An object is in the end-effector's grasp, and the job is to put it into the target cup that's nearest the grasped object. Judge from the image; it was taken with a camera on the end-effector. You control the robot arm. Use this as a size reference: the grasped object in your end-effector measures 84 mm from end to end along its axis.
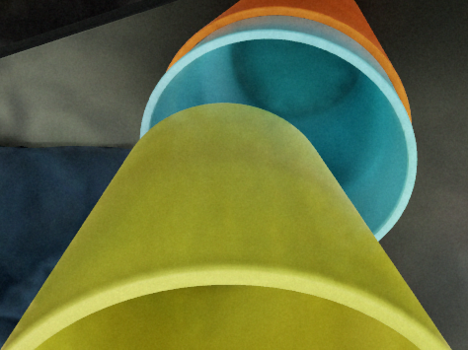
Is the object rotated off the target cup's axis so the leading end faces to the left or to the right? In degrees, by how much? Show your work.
Leading end at (223, 196)
50 mm back along its center line: (224, 330)
If it were straight, that would be at (177, 340)
The difference has a component of 42.7 px to the right
At about 5.11 px/mm, that's 42.7 / 5.11 = 8.4 mm
Its rear end leans asin(8.4 / 50) = 10° that way, so its leading end points to the left
Answer: Left, 10°
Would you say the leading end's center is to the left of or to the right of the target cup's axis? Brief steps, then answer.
Leading end at (223, 196), target cup at (273, 161)
Gap along the axis ≈ 14.6 mm
Pushed straight in, it lands at (233, 167)
Its miss has a component of 37.1 px to the left
Scale that way ≈ 3.52 px/mm
Offset = 37.1 / 3.52 = 10.5 mm
Answer: Left
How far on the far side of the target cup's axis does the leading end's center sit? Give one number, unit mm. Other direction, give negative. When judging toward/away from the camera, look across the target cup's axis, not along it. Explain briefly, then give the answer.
Leading end at (223, 196), target cup at (273, 161)
Gap along the axis ≈ 14.6 mm
Pushed straight in, it lands at (233, 167)
Its miss has a component of 17.0 px further from the camera
Scale that way ≈ 2.99 px/mm
Offset = 17.0 / 2.99 = 5.7 mm
Answer: 5.7
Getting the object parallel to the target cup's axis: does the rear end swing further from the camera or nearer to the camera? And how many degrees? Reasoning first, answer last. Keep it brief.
Leading end at (223, 196)
50 mm back along its center line: (224, 330)
If it were straight, that would be at (177, 340)
The difference has a component of 19.0 px nearer to the camera
At about 3.76 px/mm, that's 19.0 / 3.76 = 5.1 mm
Its rear end leans asin(5.1 / 50) = 6° that way, so its leading end points further from the camera
Answer: Further, 6°
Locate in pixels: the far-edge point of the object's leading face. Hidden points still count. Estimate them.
(203, 281)
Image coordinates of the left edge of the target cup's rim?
(148, 126)
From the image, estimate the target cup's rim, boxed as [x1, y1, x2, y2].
[147, 39, 406, 265]
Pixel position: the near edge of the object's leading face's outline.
(246, 102)
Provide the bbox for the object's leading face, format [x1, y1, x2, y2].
[119, 100, 327, 283]
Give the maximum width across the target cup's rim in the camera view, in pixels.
263 px
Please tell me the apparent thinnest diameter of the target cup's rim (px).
224 px
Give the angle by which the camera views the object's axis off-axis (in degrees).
31°
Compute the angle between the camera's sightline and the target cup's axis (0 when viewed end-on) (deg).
32°
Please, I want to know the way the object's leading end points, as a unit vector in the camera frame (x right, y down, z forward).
[-0.02, -0.33, 0.94]
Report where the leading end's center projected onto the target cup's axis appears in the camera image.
(267, 190)
